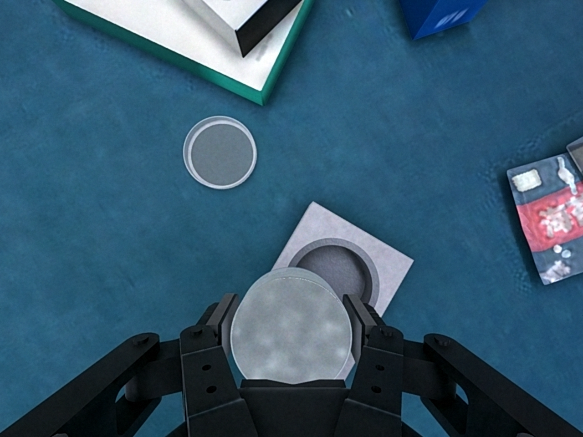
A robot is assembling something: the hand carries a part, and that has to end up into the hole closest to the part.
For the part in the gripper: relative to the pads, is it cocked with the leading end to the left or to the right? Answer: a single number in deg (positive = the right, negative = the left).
0
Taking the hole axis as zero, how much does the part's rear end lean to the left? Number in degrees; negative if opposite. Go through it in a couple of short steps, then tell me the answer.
Leading end at (290, 314)
30 mm back along its center line: (291, 337)
If it were straight, that would be at (290, 337)
The difference has a component of 1.0 px to the right
At about 2.14 px/mm, that's 1.0 / 2.14 = 0.5 mm
Its rear end leans asin(0.5 / 30) = 1° that way, so its leading end points to the left
So: -1
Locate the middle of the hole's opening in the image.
(331, 285)
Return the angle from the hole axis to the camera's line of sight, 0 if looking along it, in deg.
16°
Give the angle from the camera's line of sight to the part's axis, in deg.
19°
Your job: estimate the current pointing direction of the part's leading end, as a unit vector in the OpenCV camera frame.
[-0.02, 0.02, 1.00]
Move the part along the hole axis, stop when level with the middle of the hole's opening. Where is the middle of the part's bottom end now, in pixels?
(290, 298)
